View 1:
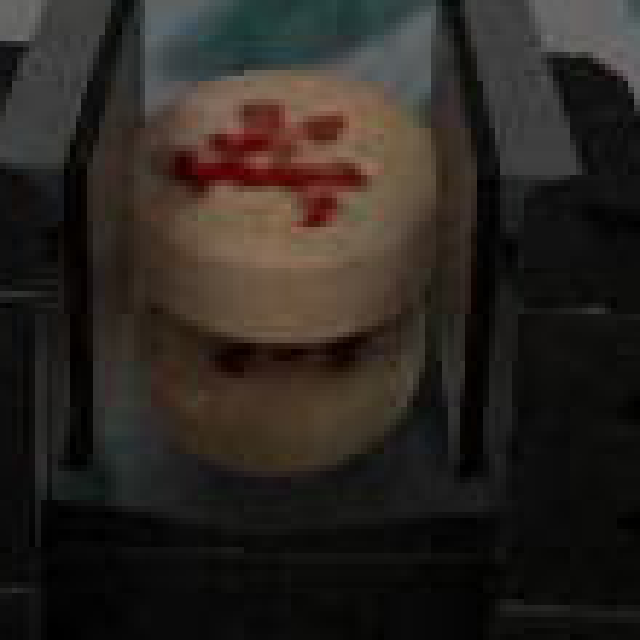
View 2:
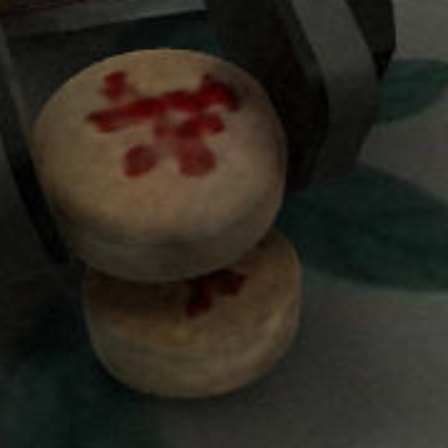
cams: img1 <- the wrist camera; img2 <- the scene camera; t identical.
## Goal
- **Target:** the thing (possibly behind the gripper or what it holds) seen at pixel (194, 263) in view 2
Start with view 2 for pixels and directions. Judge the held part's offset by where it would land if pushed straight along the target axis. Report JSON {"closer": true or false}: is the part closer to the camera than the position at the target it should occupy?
{"closer": false}
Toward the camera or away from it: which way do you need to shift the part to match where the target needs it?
Toward
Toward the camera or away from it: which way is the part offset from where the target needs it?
Away
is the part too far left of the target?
yes
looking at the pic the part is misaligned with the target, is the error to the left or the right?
to the left
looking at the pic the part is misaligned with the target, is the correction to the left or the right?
to the right
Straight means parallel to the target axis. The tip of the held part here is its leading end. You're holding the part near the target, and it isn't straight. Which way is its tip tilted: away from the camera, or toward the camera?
away
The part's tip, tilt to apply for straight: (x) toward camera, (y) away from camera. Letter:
x
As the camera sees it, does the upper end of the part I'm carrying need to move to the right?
Yes
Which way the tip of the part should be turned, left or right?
It should be turned to the left.
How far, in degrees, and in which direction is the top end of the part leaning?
2° to the left
